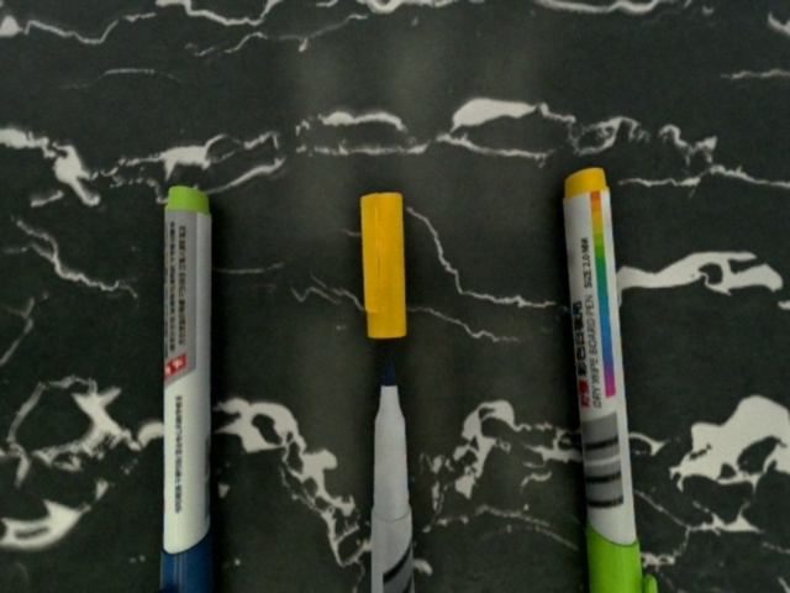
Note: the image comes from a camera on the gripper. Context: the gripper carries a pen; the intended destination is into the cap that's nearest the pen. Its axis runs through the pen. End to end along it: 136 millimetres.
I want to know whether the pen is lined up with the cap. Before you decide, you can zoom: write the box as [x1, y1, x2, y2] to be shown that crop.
[290, 320, 480, 510]
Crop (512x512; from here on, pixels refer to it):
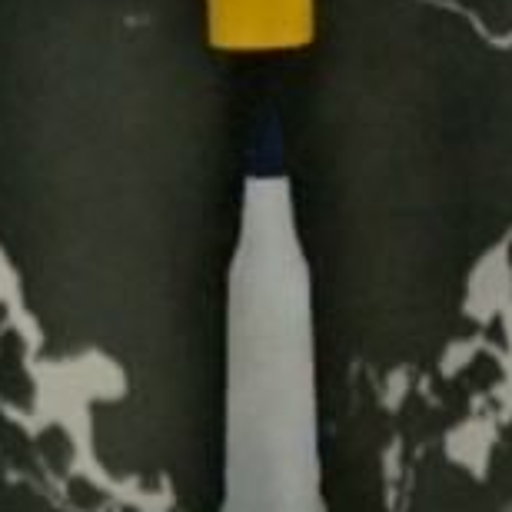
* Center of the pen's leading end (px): (265, 102)
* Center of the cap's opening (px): (261, 41)
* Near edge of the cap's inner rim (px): (261, 47)
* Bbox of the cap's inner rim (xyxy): [218, 36, 304, 47]
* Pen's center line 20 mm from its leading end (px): (269, 309)
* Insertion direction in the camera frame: [-0.04, -1.00, 0.04]
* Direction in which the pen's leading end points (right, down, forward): [-0.02, -0.97, 0.23]
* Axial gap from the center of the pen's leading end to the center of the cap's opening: 6.4 mm
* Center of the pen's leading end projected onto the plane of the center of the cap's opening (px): (263, 42)
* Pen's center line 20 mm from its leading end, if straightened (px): (273, 293)
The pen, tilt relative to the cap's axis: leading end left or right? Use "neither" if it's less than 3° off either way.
neither
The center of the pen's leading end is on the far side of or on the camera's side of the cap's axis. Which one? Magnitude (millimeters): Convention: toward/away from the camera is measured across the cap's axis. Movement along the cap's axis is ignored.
Unclear from this view: somewhere between 12.0 mm to the camera's side and 2.0 mm to the far side. I'd look again from closer, or from another side.
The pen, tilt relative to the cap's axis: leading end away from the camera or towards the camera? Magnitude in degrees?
11° away
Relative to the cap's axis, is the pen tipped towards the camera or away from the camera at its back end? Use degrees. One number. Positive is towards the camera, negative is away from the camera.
11
